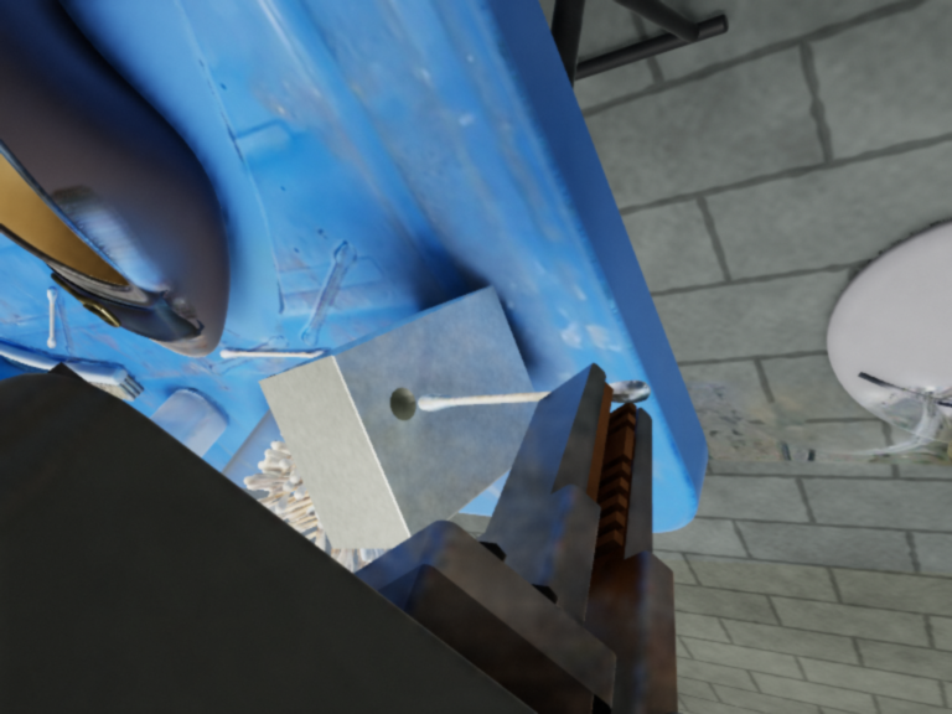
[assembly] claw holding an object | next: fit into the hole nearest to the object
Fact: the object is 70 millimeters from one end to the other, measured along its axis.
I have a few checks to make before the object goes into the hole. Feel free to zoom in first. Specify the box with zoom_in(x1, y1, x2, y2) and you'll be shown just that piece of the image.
zoom_in(350, 340, 520, 510)
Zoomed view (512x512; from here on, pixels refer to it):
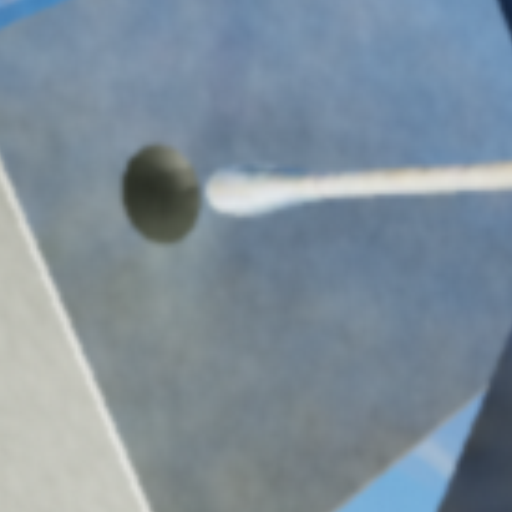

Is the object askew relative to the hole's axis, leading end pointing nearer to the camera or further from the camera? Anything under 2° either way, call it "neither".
further

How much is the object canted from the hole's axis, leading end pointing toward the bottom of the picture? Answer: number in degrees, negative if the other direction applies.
-6

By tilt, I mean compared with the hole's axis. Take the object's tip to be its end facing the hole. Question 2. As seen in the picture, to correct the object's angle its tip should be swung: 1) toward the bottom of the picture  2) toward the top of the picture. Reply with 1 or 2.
1

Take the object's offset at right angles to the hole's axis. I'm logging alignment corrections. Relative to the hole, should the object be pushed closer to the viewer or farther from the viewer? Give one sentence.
It should be pushed closer to the viewer.

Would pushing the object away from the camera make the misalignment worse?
Yes
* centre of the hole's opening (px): (162,194)
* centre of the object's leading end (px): (215,190)
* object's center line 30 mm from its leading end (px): (452,178)
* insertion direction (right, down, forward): [-0.71, 0.20, 0.68]
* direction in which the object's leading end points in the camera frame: [-0.69, 0.08, 0.72]
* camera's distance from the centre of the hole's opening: 17.8 cm
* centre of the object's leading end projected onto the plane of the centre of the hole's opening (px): (206,192)
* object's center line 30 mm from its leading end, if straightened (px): (461,133)
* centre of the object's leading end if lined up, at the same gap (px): (171,192)
